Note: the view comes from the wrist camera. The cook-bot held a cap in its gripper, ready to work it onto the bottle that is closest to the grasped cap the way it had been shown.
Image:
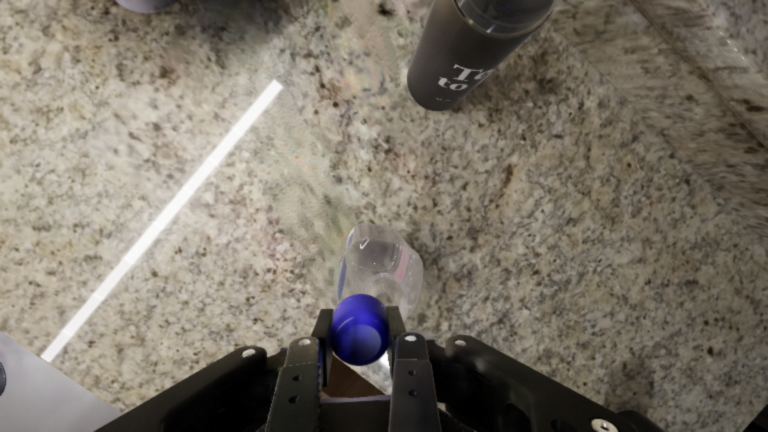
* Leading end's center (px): (360, 319)
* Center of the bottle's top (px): (387, 309)
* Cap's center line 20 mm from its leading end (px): (360, 342)
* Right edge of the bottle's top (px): (408, 307)
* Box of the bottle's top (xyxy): [366, 289, 408, 330]
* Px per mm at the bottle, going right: 1.7
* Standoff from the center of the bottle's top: 14 mm
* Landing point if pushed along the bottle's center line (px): (360, 309)
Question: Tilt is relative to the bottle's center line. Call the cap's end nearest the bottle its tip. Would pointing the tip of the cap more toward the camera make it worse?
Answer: Yes
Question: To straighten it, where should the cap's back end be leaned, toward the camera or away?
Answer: It should be leaned toward the camera.
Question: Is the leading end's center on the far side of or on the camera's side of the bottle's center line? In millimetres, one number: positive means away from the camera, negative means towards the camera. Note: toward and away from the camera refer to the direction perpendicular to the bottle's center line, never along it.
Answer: -2
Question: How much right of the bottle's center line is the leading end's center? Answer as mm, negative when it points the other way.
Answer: -16
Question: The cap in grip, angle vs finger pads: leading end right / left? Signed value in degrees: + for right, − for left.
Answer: 0
